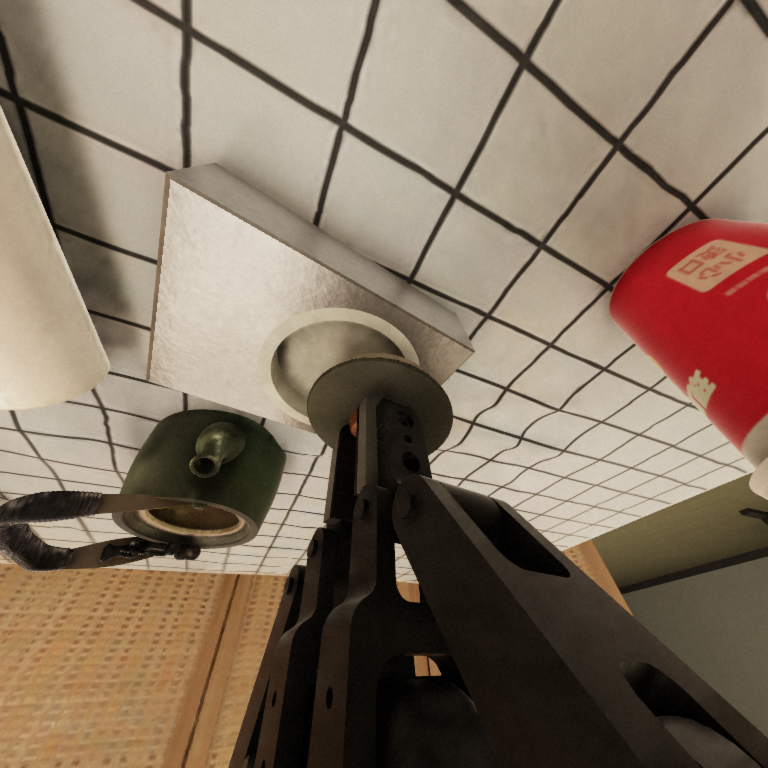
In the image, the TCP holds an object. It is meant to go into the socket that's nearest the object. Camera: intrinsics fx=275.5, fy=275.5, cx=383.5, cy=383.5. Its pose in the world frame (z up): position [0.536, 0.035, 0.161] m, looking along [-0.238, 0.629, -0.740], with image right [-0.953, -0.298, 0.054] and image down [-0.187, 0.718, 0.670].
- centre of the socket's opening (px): (341, 380)
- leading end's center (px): (381, 401)
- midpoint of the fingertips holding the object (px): (373, 435)
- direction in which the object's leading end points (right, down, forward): [0.10, -0.61, 0.79]
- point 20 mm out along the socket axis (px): (338, 413)
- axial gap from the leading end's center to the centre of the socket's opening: 8.5 mm
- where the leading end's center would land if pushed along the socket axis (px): (380, 388)
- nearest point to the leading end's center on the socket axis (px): (340, 393)

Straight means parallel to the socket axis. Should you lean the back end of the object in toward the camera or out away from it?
away

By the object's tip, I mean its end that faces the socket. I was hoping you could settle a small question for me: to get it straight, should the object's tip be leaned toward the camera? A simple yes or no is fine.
Yes

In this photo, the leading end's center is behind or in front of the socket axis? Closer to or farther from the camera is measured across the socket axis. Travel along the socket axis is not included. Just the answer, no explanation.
behind

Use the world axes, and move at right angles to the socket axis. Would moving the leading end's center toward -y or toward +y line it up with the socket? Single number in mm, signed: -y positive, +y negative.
-0.1

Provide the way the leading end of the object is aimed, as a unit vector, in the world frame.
[-0.17, 0.03, -0.99]

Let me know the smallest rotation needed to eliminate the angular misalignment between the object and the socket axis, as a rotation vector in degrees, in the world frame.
[-2, -10, 0]

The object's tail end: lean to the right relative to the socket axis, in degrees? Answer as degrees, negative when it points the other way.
-9

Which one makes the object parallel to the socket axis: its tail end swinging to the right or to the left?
right
